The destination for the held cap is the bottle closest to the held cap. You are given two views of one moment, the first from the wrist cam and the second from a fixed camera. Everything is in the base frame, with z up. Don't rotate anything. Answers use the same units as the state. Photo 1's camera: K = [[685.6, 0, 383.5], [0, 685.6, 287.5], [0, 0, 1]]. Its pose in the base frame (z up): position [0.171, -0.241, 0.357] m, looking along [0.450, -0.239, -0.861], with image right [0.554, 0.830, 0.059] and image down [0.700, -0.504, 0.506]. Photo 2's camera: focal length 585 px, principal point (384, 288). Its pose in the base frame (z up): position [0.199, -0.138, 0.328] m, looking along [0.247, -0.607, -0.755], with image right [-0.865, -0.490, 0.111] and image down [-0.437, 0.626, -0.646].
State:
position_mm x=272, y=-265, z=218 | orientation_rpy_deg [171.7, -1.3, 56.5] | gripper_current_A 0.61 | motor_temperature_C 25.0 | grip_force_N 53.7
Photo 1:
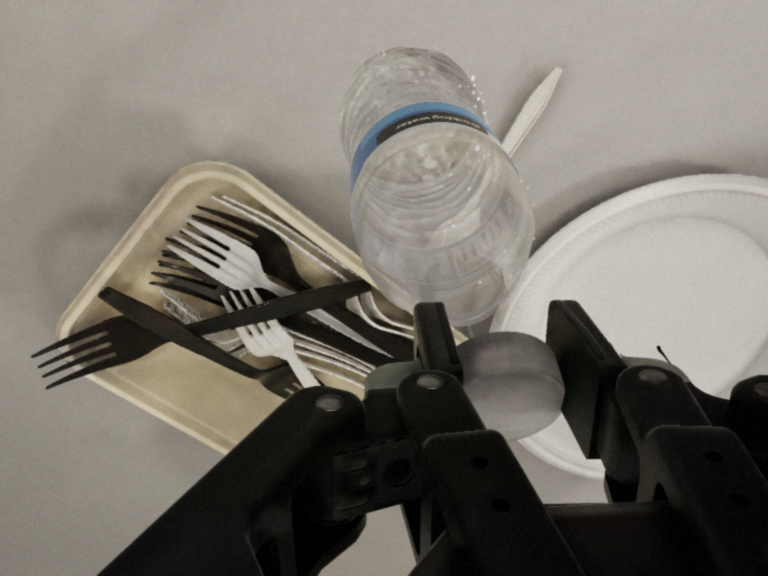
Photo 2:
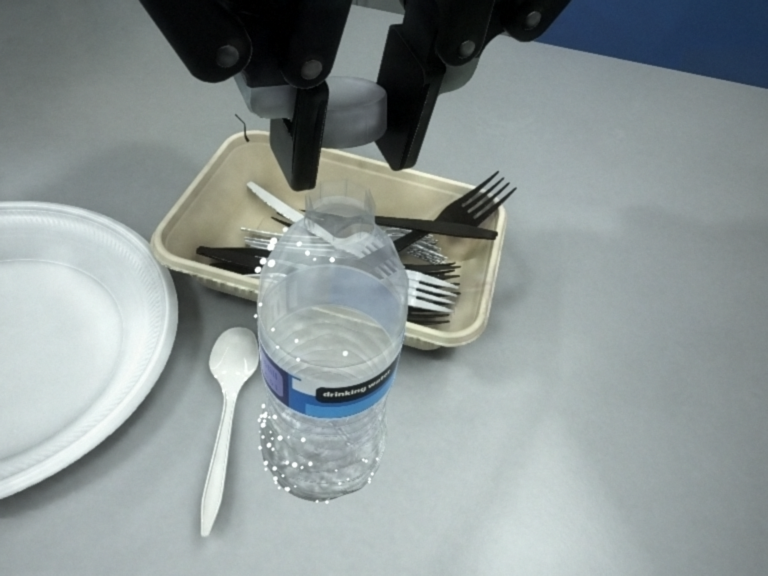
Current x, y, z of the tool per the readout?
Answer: x=272, y=-265, z=218
